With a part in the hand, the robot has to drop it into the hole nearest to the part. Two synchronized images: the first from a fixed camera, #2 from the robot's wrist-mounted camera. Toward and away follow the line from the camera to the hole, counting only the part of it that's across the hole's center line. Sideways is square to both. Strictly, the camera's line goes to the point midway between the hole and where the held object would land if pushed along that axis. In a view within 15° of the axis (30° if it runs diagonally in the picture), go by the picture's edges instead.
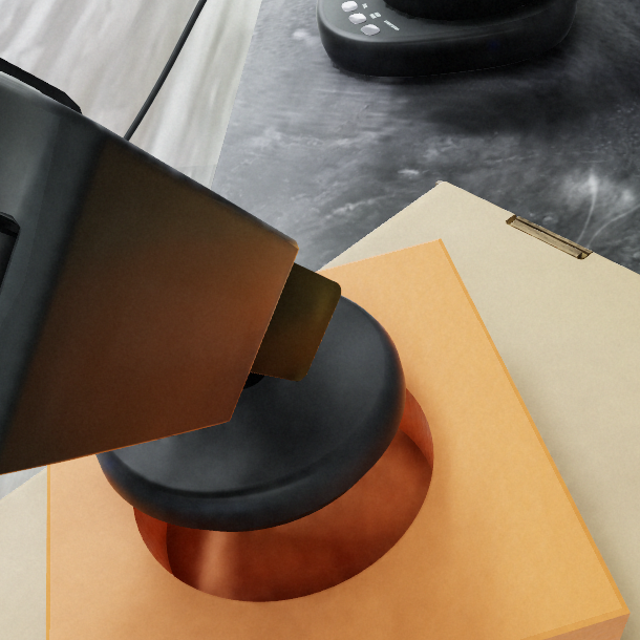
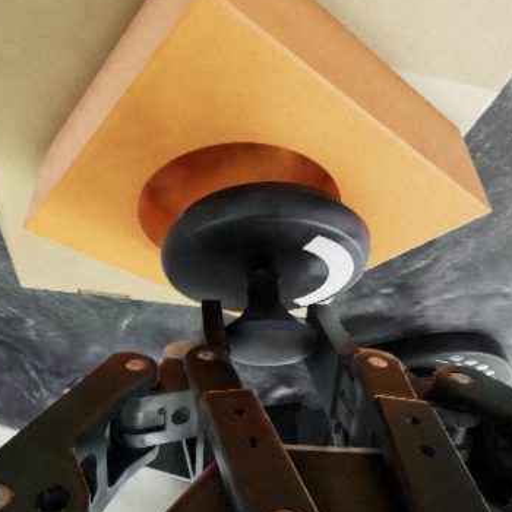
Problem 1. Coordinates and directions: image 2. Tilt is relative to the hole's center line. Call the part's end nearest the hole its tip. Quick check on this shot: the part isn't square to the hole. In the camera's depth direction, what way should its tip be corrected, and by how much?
Away from the camera, 3°
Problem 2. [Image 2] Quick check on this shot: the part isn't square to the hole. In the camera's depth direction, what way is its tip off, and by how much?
Toward the camera, 3°
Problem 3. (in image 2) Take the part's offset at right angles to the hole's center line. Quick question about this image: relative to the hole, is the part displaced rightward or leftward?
It's displaced rightward.
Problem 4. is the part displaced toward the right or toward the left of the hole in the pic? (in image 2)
toward the right
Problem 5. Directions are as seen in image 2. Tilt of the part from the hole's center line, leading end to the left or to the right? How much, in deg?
1° left
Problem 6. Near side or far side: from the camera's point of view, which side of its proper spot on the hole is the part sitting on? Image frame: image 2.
Far side
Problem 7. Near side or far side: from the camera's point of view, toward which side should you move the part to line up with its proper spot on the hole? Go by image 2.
Near side
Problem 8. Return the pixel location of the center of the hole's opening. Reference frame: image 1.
(281, 461)
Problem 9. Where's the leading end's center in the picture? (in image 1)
(257, 419)
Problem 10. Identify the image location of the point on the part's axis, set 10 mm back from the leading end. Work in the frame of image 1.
(247, 392)
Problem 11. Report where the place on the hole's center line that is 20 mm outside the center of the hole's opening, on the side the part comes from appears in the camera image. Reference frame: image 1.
(261, 411)
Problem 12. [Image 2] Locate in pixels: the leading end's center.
(260, 238)
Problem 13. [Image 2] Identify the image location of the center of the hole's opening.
(236, 218)
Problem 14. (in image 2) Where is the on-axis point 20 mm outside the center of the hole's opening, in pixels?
(236, 261)
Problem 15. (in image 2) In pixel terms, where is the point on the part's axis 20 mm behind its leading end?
(263, 285)
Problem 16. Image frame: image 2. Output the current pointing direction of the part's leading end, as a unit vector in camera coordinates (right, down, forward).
[0.05, -0.86, 0.50]
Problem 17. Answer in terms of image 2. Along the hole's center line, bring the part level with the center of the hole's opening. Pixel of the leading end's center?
(259, 224)
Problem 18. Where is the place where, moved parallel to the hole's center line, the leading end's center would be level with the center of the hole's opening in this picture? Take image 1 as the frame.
(264, 436)
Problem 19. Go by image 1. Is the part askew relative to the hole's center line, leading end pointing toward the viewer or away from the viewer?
Toward
